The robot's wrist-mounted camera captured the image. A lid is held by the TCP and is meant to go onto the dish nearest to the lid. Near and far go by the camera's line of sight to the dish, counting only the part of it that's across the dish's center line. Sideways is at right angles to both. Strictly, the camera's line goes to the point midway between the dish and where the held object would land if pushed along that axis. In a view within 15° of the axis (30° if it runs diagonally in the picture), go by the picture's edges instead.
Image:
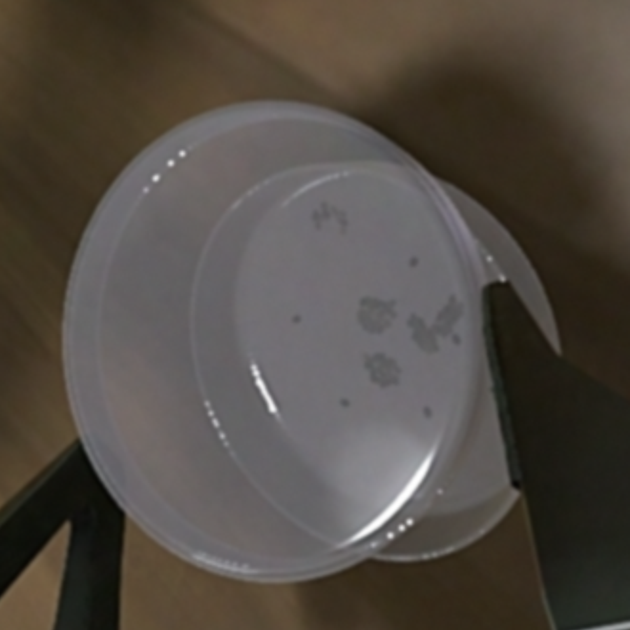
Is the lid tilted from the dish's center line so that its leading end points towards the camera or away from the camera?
Away
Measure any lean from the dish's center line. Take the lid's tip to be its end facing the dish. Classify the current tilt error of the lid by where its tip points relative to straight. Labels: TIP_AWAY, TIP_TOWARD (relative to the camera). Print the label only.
TIP_AWAY
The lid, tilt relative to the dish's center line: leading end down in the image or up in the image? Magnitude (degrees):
9 degrees down
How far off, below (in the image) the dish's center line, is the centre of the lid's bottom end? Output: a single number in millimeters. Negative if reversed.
-13
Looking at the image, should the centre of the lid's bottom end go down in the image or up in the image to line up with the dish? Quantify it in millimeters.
13 mm down
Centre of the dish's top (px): (336, 358)
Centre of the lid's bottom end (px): (267, 321)
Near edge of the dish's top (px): (508, 279)
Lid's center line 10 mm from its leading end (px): (246, 320)
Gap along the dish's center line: 17 mm
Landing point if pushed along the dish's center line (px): (310, 303)
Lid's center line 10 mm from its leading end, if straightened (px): (239, 333)
